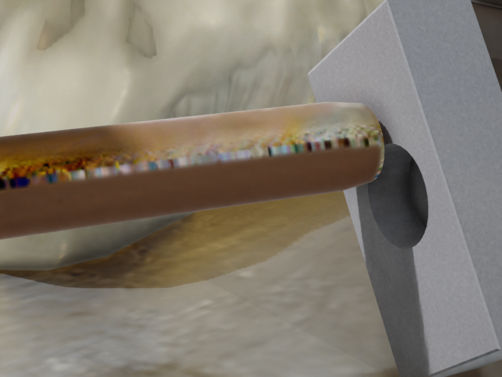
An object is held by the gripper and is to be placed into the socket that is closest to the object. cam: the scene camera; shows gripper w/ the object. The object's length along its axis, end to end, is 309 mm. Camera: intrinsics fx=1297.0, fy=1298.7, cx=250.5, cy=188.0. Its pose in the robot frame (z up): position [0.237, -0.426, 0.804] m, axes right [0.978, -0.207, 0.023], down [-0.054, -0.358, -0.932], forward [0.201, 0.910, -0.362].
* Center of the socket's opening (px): [396, 197]
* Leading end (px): [367, 143]
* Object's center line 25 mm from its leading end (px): [296, 152]
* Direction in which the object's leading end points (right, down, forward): [0.89, -0.13, 0.44]
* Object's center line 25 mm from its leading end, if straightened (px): [296, 154]
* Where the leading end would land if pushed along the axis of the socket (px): [371, 142]
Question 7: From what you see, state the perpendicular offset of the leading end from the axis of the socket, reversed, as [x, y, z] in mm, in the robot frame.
[4.1, -14.6, -12.4]
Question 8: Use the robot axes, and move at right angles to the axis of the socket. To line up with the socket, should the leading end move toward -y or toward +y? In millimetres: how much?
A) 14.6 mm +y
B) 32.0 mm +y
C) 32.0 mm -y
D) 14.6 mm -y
D
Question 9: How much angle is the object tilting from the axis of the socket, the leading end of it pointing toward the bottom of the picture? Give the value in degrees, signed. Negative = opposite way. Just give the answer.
1
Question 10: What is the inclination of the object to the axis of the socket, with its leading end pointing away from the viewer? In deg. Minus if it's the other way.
0
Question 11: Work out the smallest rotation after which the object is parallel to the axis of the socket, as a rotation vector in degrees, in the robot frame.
[0, -1, 0]
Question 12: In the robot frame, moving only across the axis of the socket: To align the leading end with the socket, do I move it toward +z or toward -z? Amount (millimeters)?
12.4 mm -z
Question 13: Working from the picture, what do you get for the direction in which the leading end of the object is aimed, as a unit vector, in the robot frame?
[0.96, 0.27, -0.02]
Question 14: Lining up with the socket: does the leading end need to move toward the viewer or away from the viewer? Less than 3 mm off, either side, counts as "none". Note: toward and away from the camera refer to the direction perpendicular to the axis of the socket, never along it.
Toward
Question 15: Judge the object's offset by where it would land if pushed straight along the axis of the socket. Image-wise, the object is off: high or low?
High
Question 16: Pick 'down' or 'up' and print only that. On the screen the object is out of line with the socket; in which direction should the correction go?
down
